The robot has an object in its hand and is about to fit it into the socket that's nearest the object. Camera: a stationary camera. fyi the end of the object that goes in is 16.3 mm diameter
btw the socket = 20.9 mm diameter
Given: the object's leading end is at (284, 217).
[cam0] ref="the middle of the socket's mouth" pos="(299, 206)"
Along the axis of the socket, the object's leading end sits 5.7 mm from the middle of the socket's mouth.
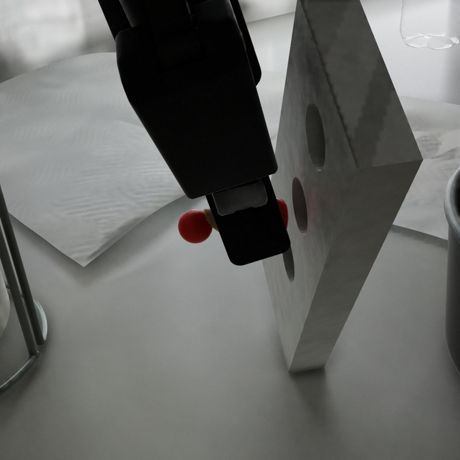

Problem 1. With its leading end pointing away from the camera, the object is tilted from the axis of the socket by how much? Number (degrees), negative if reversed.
4

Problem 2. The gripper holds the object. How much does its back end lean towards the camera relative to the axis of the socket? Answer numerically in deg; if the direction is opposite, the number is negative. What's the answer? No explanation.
4

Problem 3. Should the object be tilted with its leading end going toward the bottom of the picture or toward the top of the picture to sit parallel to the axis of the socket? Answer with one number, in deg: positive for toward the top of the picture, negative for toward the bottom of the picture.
8

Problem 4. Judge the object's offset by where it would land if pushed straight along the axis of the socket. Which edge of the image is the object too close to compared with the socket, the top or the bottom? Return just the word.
bottom

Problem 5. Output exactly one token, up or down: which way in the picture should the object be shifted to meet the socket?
up

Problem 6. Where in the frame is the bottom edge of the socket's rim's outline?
(303, 235)

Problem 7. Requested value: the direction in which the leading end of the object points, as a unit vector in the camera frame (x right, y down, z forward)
[0.98, -0.01, 0.19]

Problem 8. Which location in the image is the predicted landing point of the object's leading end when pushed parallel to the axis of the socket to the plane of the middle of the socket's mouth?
(299, 214)
